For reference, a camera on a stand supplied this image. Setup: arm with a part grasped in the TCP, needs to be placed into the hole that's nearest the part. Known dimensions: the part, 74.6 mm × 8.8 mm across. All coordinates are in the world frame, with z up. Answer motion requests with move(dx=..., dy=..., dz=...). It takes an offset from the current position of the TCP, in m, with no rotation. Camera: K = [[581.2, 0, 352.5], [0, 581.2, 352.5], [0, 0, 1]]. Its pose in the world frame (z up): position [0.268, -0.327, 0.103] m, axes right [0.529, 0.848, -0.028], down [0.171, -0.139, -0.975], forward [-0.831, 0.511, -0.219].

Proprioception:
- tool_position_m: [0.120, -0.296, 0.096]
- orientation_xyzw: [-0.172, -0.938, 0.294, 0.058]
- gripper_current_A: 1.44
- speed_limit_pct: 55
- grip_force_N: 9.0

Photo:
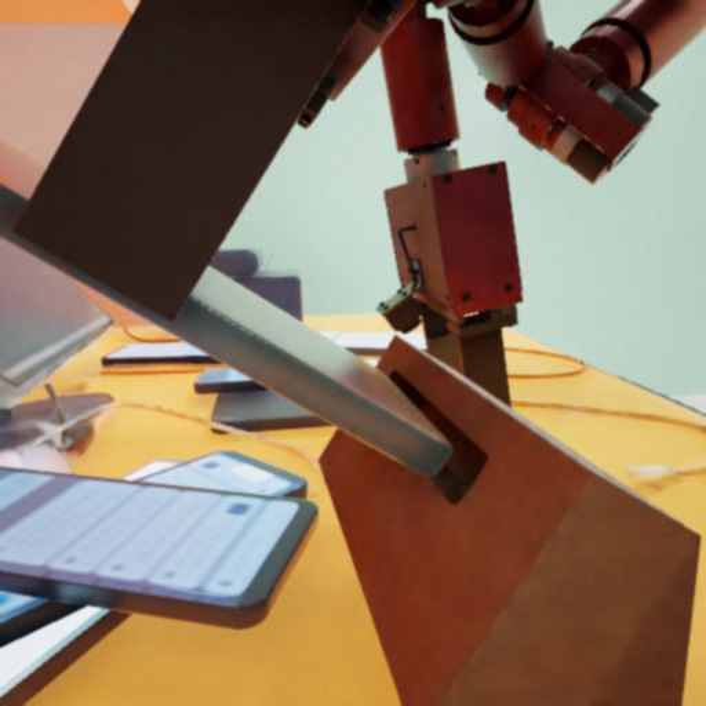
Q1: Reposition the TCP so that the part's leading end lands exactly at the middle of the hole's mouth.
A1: move(dx=0.001, dy=0.002, dz=-0.002)
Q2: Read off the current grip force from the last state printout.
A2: 9.0 N
